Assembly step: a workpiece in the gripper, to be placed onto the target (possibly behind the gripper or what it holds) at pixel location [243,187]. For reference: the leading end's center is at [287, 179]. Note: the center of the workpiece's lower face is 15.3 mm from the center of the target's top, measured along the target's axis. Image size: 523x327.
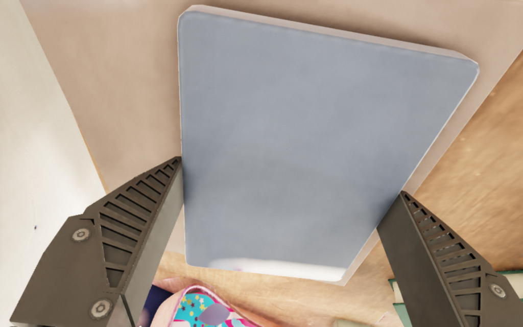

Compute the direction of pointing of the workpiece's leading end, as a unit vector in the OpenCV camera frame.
[0.03, -0.63, 0.78]
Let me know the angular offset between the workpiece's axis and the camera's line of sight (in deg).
42°
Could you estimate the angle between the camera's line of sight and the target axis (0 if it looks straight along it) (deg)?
50°
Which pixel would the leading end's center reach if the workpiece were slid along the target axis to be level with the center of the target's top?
[289, 160]
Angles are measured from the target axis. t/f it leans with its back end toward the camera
true
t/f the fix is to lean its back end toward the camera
false
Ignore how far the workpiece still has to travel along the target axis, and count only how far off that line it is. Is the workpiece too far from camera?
No
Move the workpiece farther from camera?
Yes
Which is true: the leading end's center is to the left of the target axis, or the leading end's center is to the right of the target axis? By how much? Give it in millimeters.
right, 24.3 mm
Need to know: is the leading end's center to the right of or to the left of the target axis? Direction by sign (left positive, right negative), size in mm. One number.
-24.3
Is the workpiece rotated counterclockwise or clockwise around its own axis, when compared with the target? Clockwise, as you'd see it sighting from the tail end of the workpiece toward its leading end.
clockwise
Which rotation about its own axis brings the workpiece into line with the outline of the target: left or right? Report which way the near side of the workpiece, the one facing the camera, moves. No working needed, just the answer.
left
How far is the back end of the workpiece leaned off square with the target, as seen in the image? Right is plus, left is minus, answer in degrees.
6°
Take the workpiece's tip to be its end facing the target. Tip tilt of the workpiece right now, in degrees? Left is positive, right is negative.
+6°
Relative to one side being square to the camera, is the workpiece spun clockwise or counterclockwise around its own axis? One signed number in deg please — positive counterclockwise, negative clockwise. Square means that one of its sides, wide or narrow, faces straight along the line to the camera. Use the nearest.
-15
